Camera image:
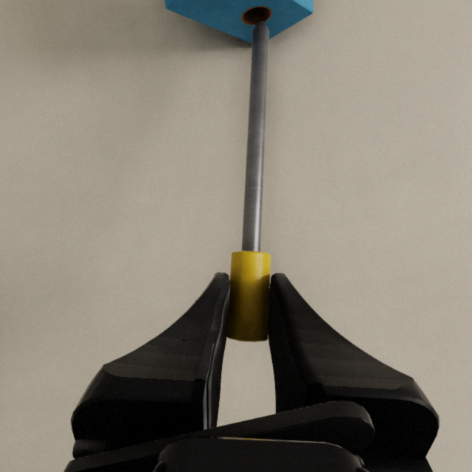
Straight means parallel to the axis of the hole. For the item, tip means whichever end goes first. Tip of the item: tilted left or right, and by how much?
Right by 7.0°
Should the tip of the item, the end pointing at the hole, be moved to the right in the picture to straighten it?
No
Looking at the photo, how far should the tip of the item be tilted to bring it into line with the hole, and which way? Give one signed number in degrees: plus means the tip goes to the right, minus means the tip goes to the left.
-7.0°
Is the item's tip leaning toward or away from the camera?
It's leaning away from the camera.
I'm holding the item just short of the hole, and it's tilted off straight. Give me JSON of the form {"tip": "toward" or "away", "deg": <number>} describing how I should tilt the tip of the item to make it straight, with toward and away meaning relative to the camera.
{"tip": "toward", "deg": 19.9}
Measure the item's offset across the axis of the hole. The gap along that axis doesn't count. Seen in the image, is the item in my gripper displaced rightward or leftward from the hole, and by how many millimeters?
Rightward, 2 mm
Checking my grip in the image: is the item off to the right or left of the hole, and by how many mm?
Right, 2 mm
